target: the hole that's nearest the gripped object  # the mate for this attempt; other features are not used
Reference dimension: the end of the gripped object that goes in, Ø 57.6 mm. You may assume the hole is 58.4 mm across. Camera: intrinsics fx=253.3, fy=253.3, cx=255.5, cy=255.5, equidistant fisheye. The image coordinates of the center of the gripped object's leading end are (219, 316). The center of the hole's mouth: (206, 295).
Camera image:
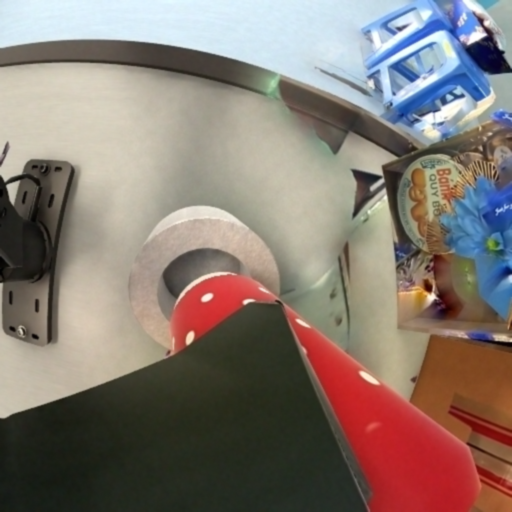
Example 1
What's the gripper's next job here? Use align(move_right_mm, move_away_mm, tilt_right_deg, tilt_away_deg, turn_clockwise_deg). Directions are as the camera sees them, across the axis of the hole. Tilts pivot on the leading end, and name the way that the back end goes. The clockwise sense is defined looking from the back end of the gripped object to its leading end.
align(-4.7, -7.3, -7, 2, 0)
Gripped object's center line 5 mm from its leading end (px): (221, 320)
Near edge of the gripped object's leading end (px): (209, 273)
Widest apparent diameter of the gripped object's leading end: 91 px
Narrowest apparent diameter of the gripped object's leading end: 79 px
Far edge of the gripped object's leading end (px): (227, 351)
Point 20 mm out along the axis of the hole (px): (209, 312)
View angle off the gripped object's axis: 30.2°
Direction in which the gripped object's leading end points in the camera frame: [-0.38, -0.23, 0.90]
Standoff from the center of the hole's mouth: 14.0 mm
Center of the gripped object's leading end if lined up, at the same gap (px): (208, 306)
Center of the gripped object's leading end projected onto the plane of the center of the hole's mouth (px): (215, 304)
